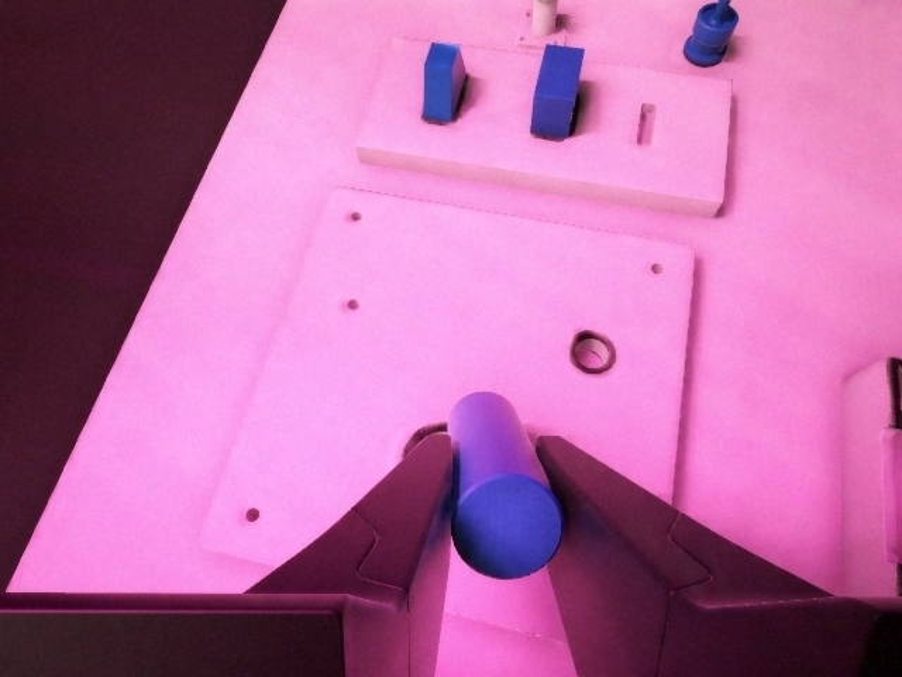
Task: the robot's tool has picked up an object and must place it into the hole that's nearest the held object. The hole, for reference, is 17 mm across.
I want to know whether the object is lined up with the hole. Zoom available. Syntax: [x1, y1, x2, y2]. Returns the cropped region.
[230, 177, 730, 677]
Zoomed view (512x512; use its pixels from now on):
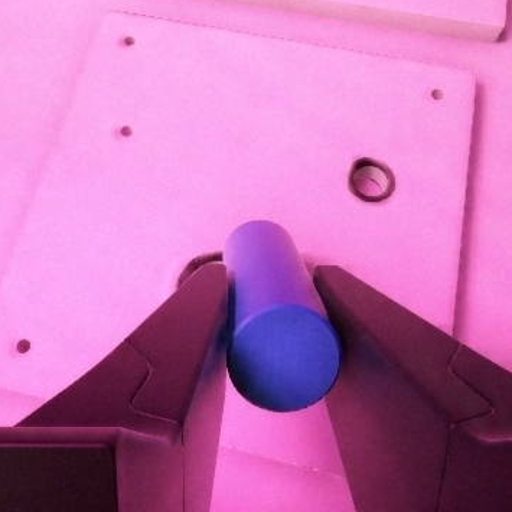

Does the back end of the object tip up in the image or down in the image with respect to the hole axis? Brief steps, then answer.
Leading end at [259, 255]
30 mm back along its center line: [272, 307]
If it were straight, that would be at [258, 211]
The difference has a component of 89.0 px down in the image
At about 5.75 px/mm, that's 89.0 / 5.75 = 15.5 mm
Its back end leans asin(15.5 / 30) = 31° that way, so its leading end points up in the image
Answer: down

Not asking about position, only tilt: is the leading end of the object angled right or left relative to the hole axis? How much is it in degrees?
4° left

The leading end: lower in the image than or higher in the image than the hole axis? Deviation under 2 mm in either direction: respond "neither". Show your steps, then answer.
Leading end at [259, 255], hole at [218, 294]
Gap along the axis ≈ 20.8 mm
Pushed straight in, it lands at [260, 276]
Its miss has a component of 17.8 px up in the image
Scale that way ≈ 4.02 px/mm
Offset = 17.8 / 4.02 = 4.4 mm
Answer: higher

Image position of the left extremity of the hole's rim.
[184, 294]

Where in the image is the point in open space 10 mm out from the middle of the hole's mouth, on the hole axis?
[215, 286]

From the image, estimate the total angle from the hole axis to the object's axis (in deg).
31
